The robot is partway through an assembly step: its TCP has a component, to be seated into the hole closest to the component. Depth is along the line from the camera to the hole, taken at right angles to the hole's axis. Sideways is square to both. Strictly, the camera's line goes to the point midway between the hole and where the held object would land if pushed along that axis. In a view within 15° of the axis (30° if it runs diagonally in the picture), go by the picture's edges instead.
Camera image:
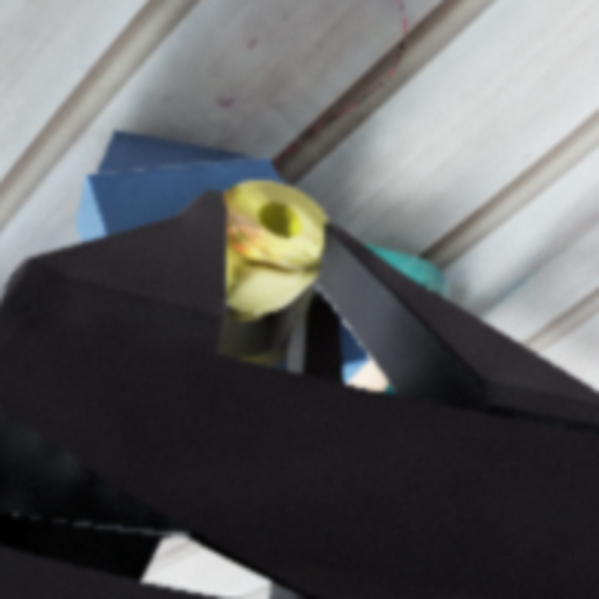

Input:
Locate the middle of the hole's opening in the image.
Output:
(231, 299)
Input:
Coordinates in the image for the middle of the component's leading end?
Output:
(237, 295)
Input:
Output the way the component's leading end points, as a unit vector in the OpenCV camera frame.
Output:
[-0.29, 0.66, 0.70]
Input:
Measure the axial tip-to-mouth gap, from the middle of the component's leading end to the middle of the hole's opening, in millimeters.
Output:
2.7
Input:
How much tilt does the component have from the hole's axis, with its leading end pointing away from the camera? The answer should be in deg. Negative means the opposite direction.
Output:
-5
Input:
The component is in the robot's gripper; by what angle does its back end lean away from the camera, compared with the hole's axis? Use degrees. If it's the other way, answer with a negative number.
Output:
5
